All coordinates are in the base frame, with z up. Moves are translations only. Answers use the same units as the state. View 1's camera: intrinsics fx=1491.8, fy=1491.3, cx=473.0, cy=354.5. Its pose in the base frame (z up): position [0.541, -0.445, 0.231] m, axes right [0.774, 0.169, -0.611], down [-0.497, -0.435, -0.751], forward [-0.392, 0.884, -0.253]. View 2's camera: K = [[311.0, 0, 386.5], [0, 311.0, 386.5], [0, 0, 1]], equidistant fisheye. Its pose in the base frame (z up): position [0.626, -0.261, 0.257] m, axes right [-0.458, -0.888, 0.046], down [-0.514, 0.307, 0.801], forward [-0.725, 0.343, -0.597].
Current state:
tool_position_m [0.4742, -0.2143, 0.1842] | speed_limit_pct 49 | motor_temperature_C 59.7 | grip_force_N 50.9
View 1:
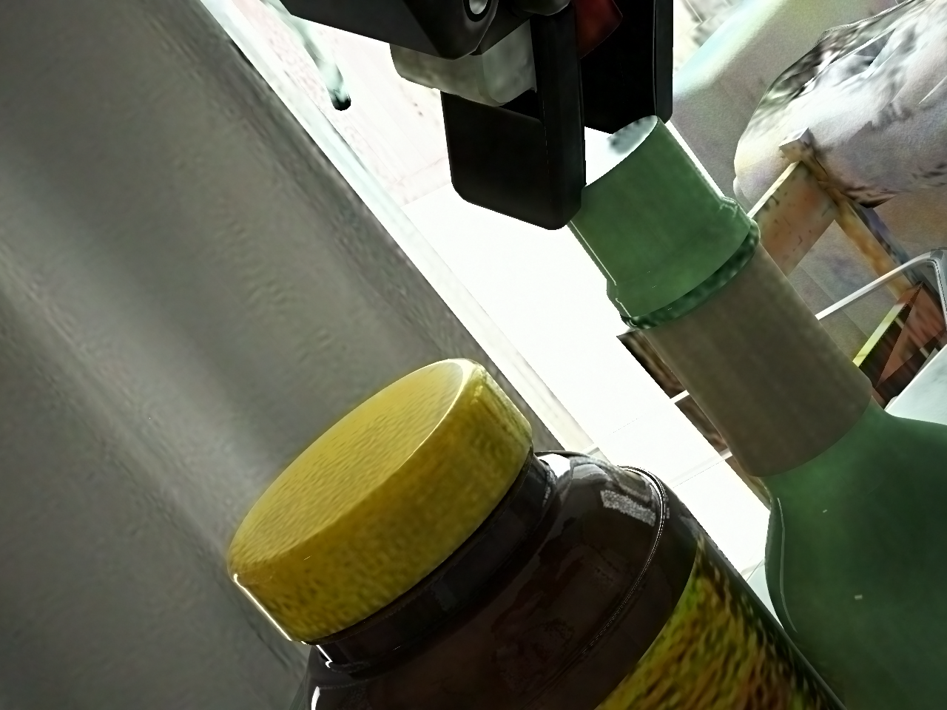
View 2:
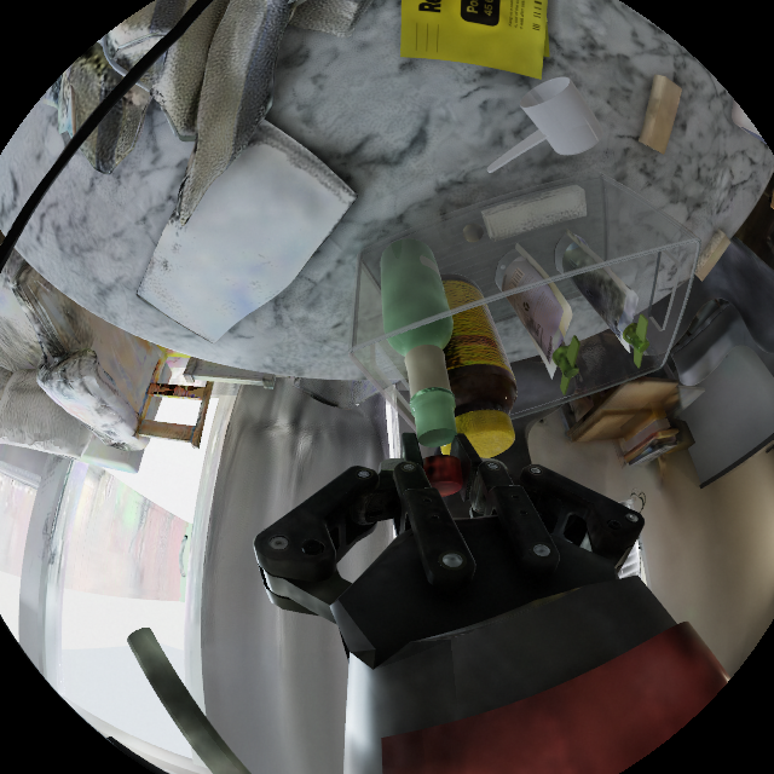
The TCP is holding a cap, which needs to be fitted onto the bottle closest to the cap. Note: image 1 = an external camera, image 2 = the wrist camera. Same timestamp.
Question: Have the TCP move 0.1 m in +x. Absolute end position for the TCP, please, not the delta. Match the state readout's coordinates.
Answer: [0.5742, -0.2143, 0.1842]
